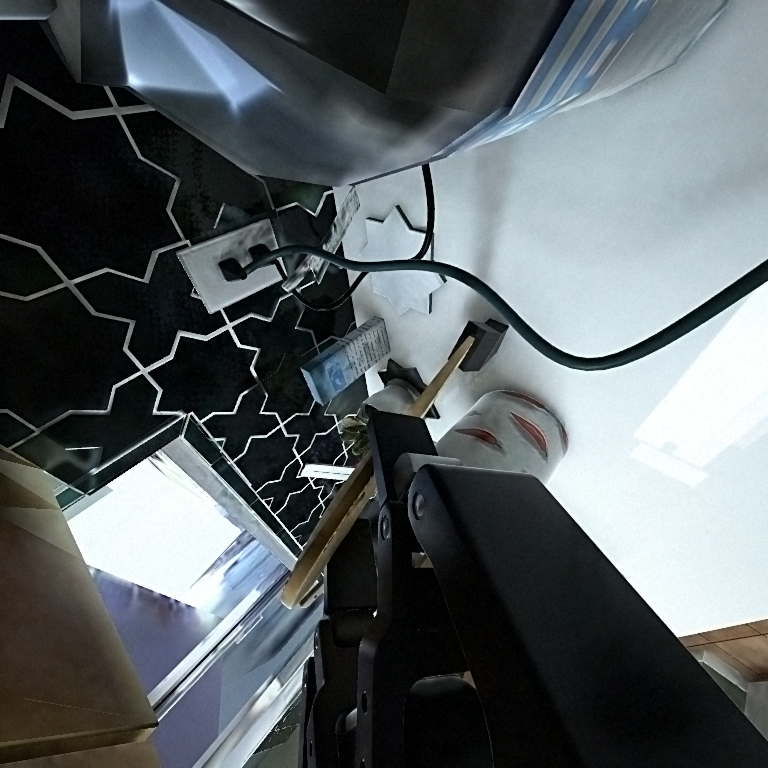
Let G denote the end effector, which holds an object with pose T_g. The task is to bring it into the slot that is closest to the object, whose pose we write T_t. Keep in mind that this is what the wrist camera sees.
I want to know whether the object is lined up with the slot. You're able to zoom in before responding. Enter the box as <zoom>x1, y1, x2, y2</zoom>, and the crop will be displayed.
<zoom>400, 280, 500, 380</zoom>
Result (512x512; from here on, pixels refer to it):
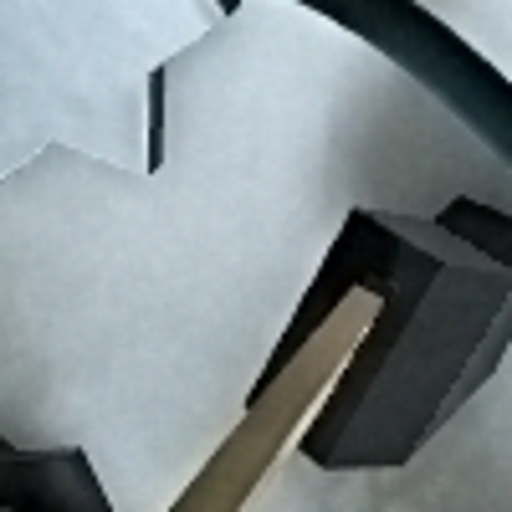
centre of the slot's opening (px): (351, 332)
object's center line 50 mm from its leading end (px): (299, 401)
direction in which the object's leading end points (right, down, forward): [0.40, -0.34, 0.85]
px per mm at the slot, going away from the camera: 4.1
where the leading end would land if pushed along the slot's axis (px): (355, 338)
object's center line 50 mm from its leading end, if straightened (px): (205, 327)
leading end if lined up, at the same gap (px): (341, 332)
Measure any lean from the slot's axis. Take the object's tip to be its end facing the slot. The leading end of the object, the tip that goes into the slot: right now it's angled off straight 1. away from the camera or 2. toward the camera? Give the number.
1
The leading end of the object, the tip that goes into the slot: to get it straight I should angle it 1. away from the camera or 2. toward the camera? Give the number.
2
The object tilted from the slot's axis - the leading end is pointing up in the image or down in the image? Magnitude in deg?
up, 14 degrees
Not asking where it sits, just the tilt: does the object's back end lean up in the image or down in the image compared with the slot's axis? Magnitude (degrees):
down, 14 degrees
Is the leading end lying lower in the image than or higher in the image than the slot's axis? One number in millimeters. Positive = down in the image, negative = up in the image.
1.2
